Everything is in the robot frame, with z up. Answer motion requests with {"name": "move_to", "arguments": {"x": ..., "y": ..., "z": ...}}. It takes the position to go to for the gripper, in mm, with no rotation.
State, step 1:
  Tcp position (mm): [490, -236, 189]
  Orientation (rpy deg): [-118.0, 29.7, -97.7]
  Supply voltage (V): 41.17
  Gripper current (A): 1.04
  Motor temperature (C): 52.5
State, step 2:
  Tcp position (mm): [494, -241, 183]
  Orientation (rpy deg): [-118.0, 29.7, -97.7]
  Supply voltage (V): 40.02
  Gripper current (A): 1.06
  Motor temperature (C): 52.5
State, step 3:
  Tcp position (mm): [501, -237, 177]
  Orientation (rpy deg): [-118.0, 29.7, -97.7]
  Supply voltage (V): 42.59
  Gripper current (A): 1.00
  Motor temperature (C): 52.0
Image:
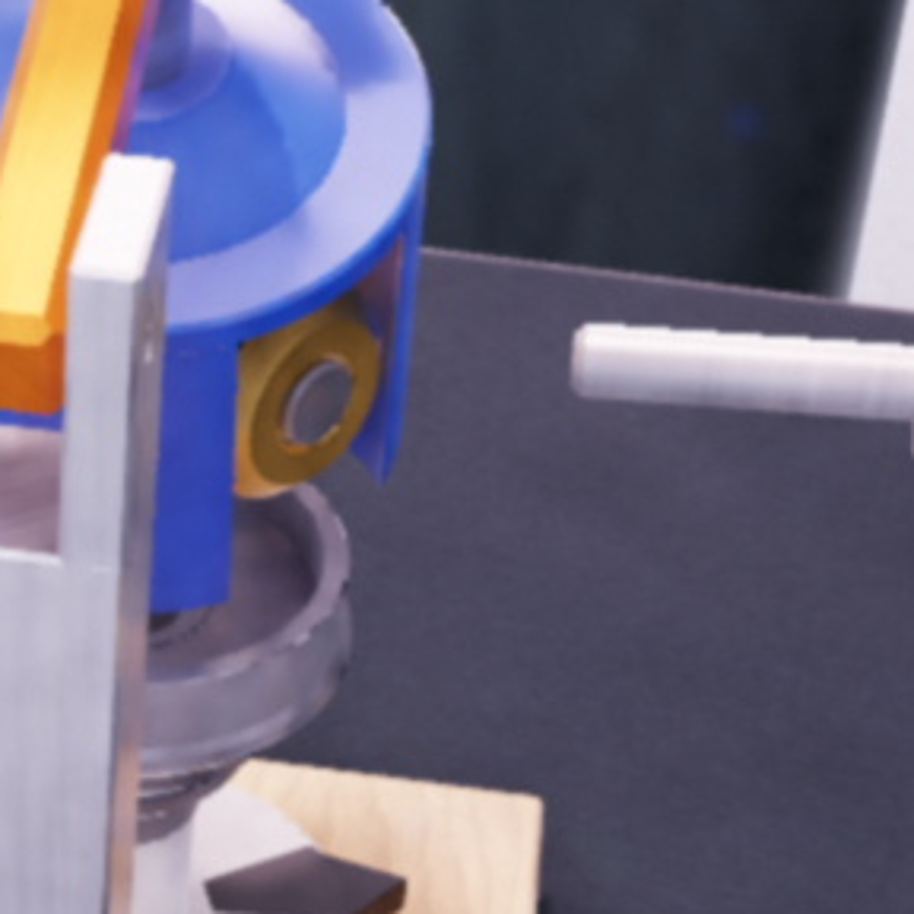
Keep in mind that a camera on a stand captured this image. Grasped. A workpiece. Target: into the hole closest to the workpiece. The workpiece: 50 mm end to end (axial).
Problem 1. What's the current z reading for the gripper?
177

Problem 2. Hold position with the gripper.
{"name": "move_to", "arguments": {"x": 501, "y": -237, "z": 177}}

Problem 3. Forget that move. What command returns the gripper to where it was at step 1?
{"name": "move_to", "arguments": {"x": 490, "y": -236, "z": 189}}
